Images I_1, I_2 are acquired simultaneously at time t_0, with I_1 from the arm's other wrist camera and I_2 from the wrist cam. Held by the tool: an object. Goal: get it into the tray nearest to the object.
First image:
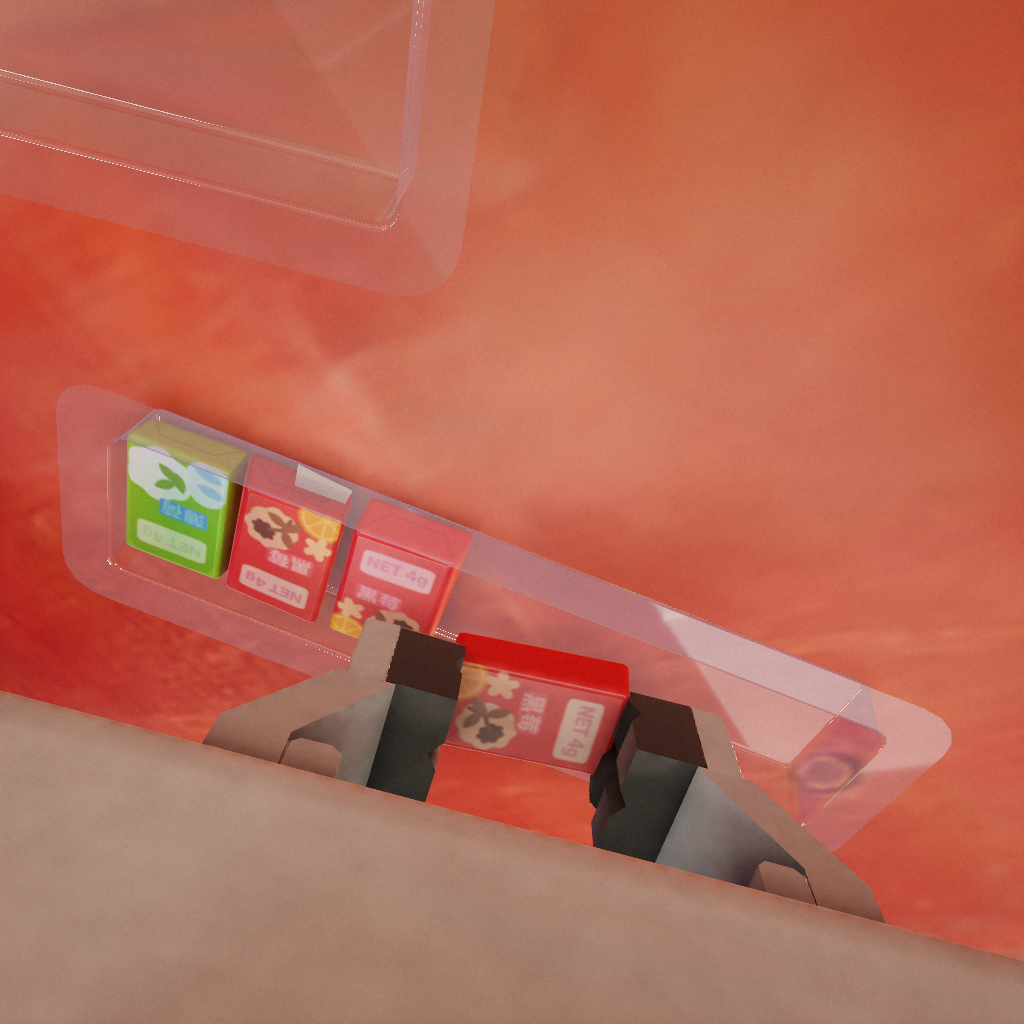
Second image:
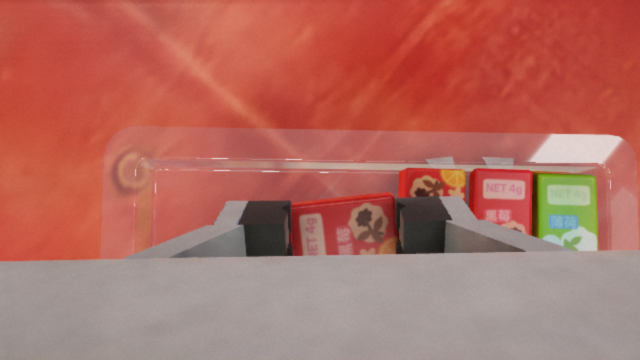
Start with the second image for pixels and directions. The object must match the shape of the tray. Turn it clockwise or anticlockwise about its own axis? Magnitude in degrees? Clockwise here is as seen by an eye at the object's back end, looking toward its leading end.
Clockwise, 7.5°
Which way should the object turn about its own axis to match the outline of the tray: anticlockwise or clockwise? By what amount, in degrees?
Clockwise, 7.5°
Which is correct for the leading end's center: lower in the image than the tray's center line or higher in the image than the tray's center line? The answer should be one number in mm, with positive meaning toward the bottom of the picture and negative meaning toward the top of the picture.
2.7
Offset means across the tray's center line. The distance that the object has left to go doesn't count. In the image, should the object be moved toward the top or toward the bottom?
Top
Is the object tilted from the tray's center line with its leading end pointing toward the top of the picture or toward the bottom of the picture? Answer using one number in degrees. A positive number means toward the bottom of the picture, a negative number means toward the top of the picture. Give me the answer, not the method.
-11.0
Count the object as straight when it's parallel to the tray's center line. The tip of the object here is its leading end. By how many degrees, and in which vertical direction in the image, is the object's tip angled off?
11.0° up
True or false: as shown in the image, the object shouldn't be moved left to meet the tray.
True
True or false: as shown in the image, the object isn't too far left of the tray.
False
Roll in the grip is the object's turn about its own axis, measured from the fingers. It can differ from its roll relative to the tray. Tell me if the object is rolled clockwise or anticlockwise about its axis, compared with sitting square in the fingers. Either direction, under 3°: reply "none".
Anticlockwise
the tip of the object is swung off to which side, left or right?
right
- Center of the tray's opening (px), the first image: (477, 646)
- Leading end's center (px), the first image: (533, 687)
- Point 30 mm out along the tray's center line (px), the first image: (419, 813)
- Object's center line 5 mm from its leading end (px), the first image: (531, 710)
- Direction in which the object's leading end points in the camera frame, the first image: [0.08, -0.51, 0.86]
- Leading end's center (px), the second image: (343, 230)
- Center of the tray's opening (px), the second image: (379, 218)
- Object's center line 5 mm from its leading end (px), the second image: (343, 235)
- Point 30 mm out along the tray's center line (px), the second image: (406, 221)
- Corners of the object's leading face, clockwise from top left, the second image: (286, 202), (392, 190), (399, 258), (295, 269)
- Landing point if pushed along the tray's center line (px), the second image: (340, 229)
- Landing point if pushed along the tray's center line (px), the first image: (541, 658)
